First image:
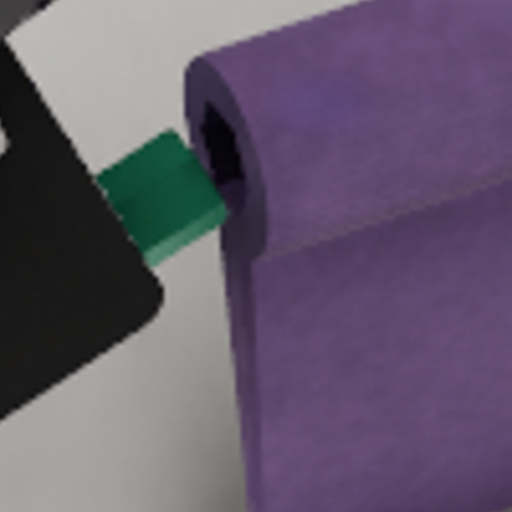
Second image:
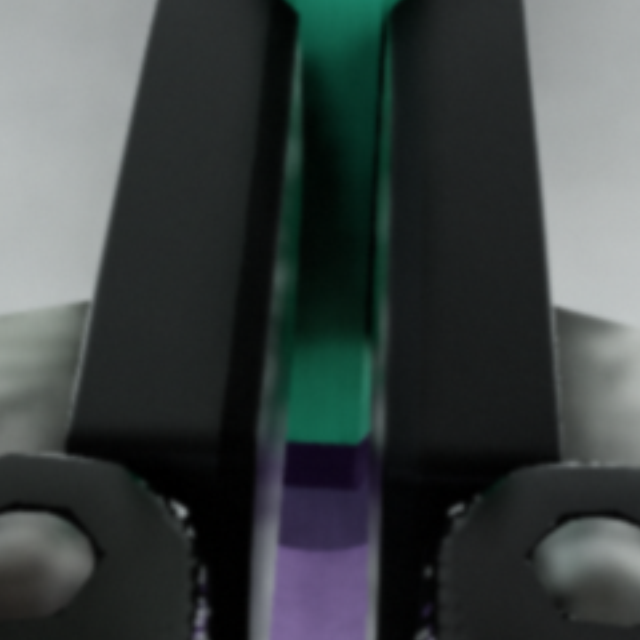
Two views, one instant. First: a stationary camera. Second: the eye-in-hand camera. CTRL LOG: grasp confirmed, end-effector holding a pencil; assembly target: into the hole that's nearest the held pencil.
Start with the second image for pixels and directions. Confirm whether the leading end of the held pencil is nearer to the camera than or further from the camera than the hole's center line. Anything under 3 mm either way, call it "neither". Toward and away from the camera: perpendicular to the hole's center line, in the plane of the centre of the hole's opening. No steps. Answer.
neither
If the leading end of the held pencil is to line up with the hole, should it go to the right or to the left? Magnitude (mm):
Left, 0.1 mm
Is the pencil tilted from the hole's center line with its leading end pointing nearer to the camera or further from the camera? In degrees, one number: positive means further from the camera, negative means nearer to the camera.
-18
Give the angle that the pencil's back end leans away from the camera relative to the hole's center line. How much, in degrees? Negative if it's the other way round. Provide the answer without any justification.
18
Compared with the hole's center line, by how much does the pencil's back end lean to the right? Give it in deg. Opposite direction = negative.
-1
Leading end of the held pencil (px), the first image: [201, 171]
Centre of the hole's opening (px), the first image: [224, 159]
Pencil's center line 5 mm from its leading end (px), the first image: [143, 209]
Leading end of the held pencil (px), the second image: [324, 402]
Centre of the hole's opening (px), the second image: [321, 424]
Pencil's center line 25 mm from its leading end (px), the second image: [339, 39]
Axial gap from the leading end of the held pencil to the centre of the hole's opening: 1.8 mm
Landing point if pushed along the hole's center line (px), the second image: [323, 417]
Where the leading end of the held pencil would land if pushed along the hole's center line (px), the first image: [224, 164]
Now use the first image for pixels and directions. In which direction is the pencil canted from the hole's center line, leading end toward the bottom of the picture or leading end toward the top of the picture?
Up
